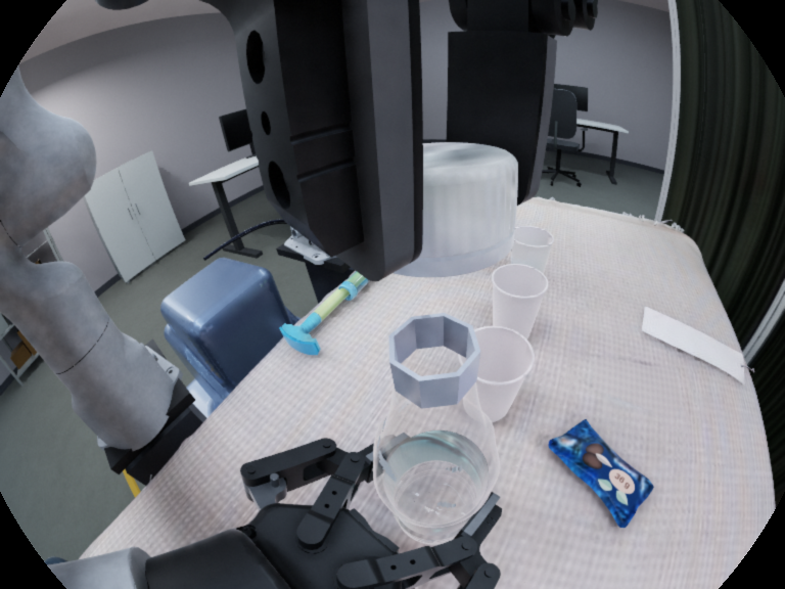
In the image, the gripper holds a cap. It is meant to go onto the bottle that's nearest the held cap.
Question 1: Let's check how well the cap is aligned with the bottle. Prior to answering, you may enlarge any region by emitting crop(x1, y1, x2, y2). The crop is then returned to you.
crop(240, 0, 650, 410)
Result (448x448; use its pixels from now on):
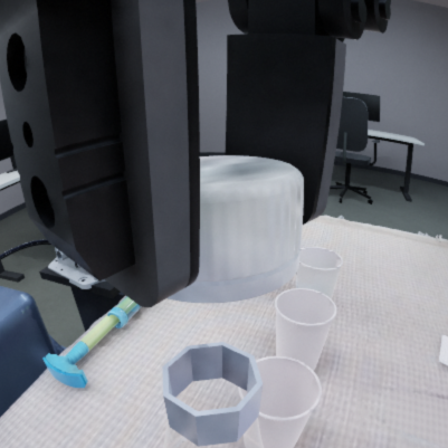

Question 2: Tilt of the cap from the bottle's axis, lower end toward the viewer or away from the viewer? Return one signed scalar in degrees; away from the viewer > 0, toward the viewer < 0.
-1

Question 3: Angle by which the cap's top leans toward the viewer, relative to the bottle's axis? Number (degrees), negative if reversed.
-1

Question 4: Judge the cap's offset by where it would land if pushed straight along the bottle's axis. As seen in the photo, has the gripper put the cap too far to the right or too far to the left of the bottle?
It has put it too far to the right.

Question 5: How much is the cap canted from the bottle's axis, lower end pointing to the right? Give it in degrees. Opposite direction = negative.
0

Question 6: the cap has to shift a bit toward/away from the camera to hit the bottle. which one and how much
away, 2.0 mm

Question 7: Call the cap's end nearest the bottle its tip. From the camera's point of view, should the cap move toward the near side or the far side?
Toward the far side.

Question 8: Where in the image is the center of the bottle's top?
(210, 375)

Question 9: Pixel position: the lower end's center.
(214, 257)

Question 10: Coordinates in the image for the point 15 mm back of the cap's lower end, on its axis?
(208, 178)

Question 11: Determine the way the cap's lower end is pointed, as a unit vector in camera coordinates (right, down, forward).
[0.12, 0.81, 0.58]

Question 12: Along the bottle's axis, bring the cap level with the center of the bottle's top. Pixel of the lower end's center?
(218, 380)
